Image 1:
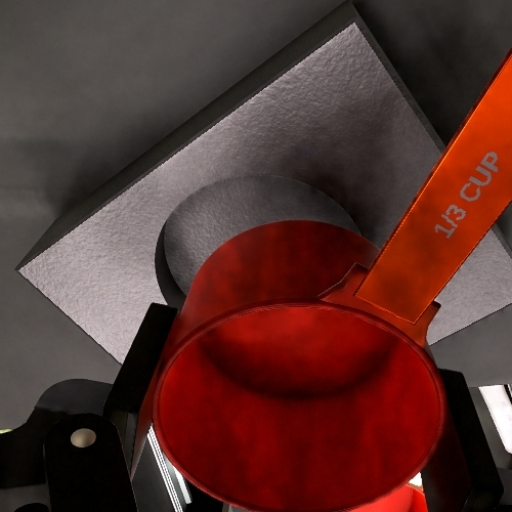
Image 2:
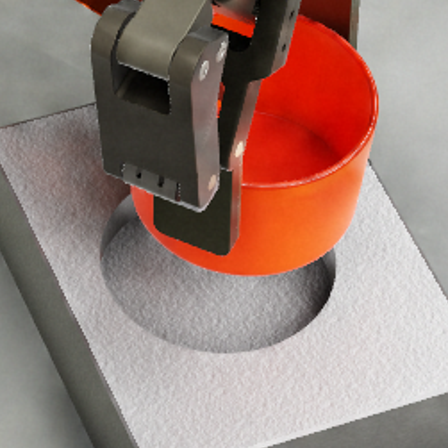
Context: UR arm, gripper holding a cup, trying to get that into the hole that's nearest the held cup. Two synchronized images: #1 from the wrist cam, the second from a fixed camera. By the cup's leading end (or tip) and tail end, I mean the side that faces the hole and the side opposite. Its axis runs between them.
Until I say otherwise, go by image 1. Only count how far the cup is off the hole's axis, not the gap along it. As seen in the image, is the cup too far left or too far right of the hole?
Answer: Too far right
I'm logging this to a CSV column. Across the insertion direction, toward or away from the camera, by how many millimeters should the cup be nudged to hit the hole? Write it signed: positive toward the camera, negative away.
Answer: 2
